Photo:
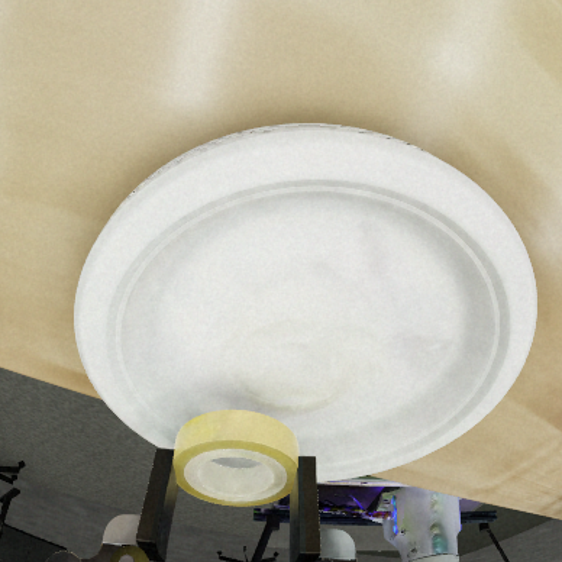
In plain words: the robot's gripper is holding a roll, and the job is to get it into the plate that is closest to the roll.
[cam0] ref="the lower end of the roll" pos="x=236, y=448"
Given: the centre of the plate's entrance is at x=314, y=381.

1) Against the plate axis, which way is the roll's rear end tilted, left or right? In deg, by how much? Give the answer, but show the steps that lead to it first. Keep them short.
Leading end at x=236, y=448
10 mm back along its center line: x=235, y=471
If it were straight, that would be at x=235, y=472
The difference has a component of 0.5 px right
At about 2.77 px/mm, that's 0.5 / 2.77 = 0.2 mm
Its rear end leans asin(0.2 / 10) = 1° that way, so its leading end points left
Final answer: 1 deg right

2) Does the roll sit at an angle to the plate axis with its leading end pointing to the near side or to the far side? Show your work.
Leading end at x=236, y=448
10 mm back along its center line: x=235, y=471
If it were straight, that would be at x=235, y=472
The difference has a component of 1.1 px to the near side
At about 1.25 px/mm, that's 1.1 / 1.25 = 0.9 mm
Its rear end leans asin(0.9 / 10) = 5° that way, so its leading end points to the far side
Final answer: Far side

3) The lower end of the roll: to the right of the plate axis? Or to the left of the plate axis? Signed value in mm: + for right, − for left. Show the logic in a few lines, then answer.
Leading end at x=236, y=448, plate at x=314, y=381
Gap along the axis ≈ 8.1 mm
Pushed straight in, it lands at x=238, y=430
Its miss has a component of 75.4 px left
Scale that way ≈ 2.84 px/mm
Offset = 75.4 / 2.84 = 26.5 mm
Final answer: -26.5

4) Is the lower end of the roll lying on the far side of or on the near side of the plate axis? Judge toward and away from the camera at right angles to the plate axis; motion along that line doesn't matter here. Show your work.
Leading end at x=236, y=448, plate at x=314, y=381
Gap along the axis ≈ 8.1 mm
Pushed straight in, it lands at x=238, y=430
Its miss has a component of 49.7 px to the far side
Scale that way ≈ 1.67 px/mm
Offset = 49.7 / 1.67 = 29.8 mm
Final answer: Far side
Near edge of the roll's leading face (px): x=232, y=408
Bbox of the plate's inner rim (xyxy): [110, 185, 508, 472]
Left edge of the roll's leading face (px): x=176, y=447
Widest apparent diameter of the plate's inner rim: 399 px
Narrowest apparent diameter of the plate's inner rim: 286 px
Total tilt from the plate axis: 5 deg
